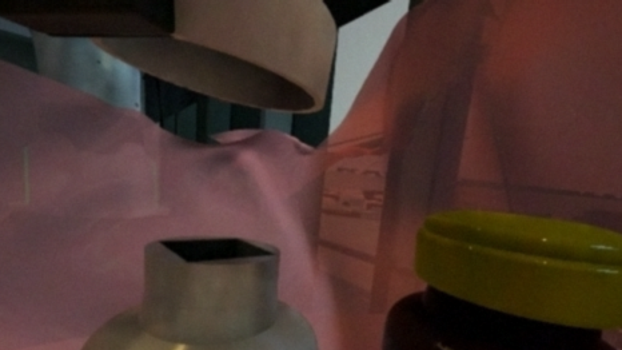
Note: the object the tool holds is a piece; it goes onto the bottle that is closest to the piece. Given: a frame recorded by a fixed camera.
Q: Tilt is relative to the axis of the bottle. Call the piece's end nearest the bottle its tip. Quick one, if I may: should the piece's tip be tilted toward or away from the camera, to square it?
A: Toward

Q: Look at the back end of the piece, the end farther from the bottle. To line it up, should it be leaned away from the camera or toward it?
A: Away

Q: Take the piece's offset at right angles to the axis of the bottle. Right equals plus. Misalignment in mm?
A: -0.9 mm

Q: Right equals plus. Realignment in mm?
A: 0.9 mm

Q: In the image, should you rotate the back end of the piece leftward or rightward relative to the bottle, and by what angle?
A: Leftward, 4°

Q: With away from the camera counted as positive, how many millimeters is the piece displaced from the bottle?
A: -12.2 mm
